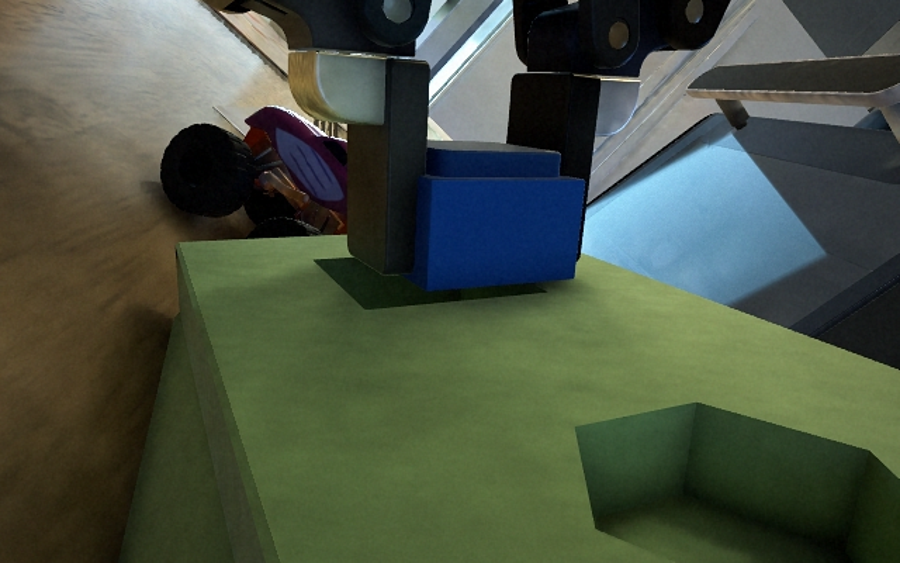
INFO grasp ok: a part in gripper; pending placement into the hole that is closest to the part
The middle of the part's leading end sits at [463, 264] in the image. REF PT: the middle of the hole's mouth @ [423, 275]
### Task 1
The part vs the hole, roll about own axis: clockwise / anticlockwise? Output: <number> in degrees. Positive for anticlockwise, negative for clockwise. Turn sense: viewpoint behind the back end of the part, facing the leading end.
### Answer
2
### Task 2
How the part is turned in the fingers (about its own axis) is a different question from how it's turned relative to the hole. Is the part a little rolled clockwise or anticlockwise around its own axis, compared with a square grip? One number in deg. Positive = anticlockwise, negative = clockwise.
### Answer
0
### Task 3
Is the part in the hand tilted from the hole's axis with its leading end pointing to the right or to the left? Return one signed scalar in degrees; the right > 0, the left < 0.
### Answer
-1
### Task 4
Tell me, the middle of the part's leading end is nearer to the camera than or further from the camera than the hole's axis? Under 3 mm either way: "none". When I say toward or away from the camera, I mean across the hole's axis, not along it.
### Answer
further
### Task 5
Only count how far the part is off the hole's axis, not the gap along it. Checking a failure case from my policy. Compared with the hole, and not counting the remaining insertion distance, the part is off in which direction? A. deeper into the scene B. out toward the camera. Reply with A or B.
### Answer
A
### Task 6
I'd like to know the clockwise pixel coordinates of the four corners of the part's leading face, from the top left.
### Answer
[361, 250], [490, 244], [575, 279], [425, 292]
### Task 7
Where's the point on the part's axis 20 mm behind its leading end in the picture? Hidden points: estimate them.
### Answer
[469, 165]
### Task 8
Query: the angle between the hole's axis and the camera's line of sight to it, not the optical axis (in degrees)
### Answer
75°
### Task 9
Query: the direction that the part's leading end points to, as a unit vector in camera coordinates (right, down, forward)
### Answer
[-0.06, 0.96, 0.26]
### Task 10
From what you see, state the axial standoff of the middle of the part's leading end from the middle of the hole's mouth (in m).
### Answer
0.0015 m
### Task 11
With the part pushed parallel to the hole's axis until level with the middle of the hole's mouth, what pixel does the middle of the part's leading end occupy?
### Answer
[463, 271]
